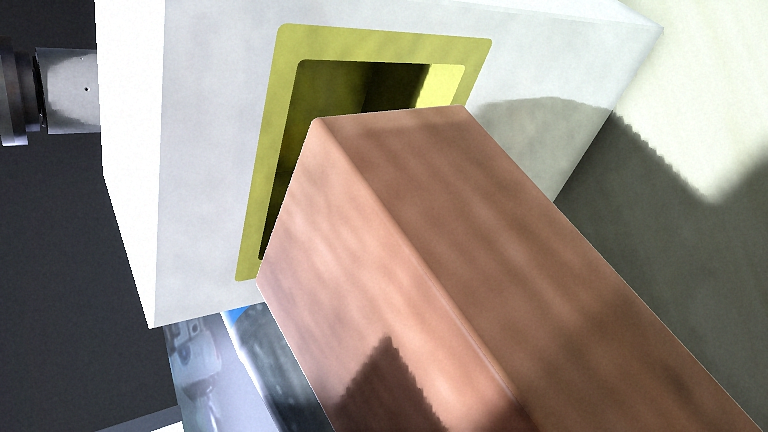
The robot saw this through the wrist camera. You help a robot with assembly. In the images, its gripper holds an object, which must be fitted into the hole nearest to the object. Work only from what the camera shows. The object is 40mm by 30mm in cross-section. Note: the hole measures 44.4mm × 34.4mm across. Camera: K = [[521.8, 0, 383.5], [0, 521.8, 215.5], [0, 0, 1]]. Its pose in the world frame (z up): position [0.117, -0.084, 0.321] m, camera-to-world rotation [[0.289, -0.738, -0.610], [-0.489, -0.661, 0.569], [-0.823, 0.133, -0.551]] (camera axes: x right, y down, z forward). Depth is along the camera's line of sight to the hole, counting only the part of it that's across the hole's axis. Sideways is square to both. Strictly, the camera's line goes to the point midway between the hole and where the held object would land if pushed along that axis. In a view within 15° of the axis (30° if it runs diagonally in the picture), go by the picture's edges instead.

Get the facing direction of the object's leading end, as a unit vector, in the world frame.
[0.13, 0.99, 0.10]
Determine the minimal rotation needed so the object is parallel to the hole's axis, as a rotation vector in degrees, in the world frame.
[-6, 0, 7]
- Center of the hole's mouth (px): (357, 166)
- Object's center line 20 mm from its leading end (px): (414, 283)
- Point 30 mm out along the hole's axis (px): (442, 279)
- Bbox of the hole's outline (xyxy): [257, 59, 466, 260]
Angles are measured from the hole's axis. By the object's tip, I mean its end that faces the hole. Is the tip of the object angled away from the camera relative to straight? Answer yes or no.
no
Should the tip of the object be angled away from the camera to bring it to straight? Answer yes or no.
yes
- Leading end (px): (352, 194)
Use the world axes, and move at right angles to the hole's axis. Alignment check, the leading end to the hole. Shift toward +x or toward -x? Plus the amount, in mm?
1 mm -x
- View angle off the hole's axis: 49 degrees
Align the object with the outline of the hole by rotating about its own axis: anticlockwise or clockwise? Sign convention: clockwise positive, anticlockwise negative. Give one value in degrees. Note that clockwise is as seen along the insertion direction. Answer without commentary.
-1
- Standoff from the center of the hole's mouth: 9 mm
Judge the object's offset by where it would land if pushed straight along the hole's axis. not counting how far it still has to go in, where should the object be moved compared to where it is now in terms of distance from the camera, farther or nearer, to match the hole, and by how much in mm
farther, 5 mm
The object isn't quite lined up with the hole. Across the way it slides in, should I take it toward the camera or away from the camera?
away
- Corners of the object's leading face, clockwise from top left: (311, 113), (461, 100), (377, 244), (252, 281)
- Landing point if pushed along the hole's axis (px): (331, 165)
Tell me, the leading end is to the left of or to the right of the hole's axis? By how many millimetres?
4 mm left
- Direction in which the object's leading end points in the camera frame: [-0.53, -0.73, 0.43]
